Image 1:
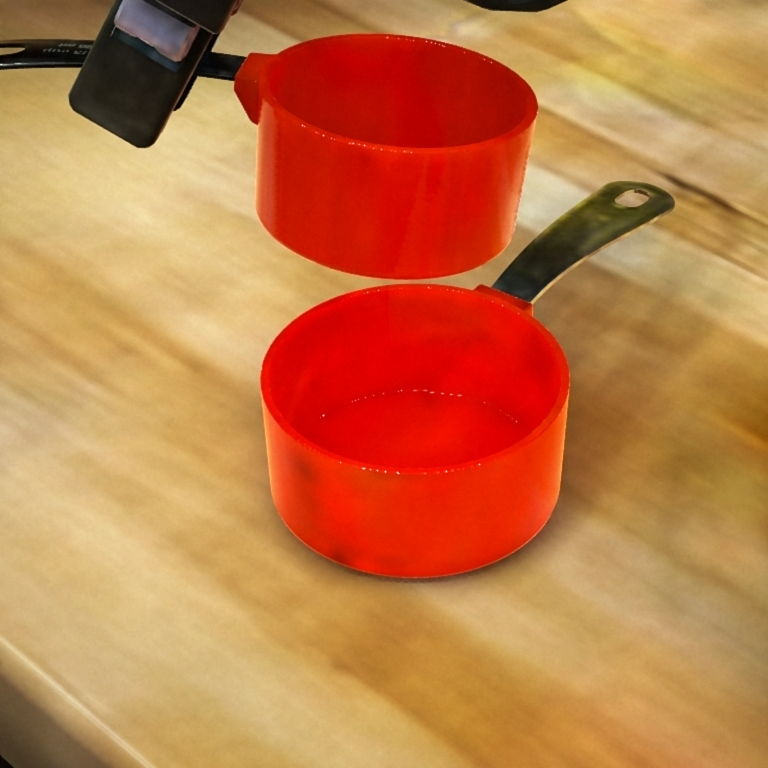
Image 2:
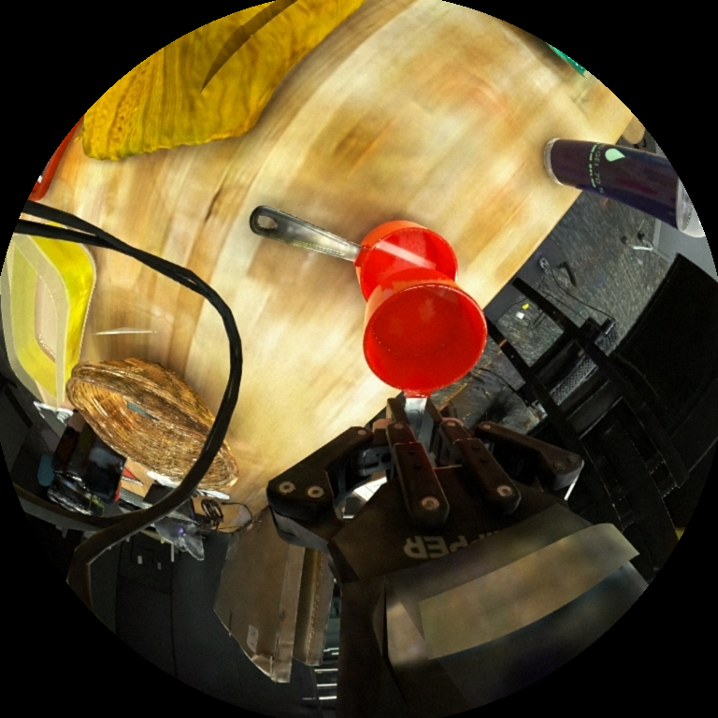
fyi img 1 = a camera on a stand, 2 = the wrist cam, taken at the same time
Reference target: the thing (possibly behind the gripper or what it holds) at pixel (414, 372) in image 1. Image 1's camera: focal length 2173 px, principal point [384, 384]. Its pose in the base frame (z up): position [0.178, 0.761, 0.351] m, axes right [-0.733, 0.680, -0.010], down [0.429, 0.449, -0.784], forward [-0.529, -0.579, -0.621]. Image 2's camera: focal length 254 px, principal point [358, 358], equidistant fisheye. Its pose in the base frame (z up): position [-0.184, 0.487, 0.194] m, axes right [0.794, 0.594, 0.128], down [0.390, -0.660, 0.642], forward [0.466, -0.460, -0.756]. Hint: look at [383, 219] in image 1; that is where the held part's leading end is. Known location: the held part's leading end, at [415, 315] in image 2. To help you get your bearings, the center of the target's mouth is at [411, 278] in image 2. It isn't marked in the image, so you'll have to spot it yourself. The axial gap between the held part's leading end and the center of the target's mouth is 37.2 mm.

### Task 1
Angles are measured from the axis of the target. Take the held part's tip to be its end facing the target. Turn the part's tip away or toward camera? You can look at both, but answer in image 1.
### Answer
away
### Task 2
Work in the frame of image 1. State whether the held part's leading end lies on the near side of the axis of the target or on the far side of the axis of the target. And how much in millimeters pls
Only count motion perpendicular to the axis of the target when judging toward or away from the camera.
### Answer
far side, 9.6 mm
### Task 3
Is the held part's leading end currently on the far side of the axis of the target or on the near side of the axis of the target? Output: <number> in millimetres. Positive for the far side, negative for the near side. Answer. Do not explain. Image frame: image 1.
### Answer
+9.6
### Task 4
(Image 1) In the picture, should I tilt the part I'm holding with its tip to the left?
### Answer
No
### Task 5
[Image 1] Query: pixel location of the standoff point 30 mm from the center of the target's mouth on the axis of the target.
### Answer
[414, 269]
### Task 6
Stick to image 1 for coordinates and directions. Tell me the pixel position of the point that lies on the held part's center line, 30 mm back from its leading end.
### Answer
[397, 99]
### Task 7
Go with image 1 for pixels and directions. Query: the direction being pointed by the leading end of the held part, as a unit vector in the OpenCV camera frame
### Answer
[-0.10, 0.85, 0.52]
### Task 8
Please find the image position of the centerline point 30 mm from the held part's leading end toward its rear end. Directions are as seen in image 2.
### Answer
[427, 342]
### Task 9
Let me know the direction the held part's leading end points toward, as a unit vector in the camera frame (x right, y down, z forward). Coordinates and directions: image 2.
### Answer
[0.00, -0.58, 0.82]
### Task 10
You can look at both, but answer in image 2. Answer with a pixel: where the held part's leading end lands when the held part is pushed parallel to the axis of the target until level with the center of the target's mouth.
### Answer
[399, 289]
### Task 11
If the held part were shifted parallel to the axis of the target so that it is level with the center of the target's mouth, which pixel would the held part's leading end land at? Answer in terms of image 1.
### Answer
[385, 348]
